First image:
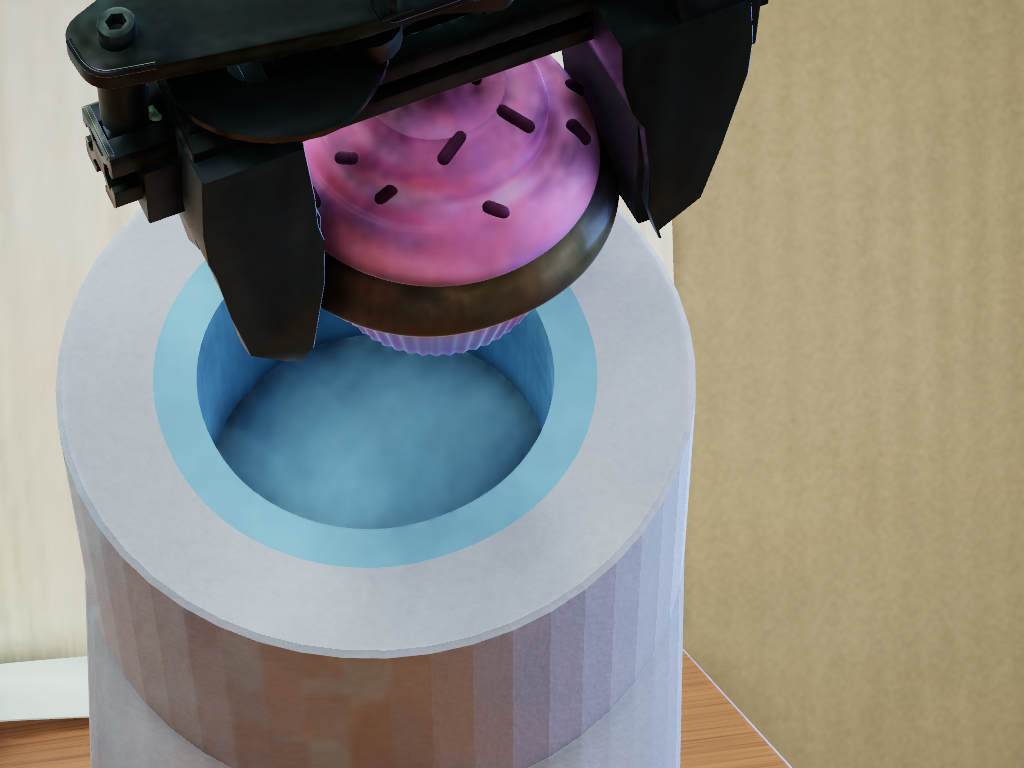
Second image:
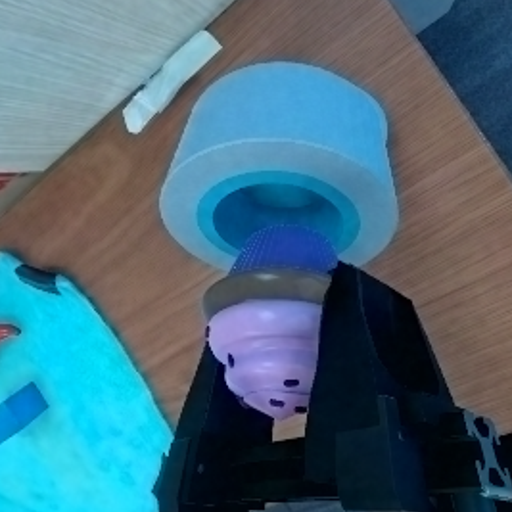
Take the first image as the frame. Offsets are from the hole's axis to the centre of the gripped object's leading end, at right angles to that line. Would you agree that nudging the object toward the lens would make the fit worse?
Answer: No
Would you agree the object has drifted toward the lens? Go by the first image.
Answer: No
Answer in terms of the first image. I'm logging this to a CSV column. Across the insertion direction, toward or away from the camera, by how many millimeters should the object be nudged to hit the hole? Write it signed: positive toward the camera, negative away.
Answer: 7
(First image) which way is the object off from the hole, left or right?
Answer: right
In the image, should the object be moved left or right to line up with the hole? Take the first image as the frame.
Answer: Left
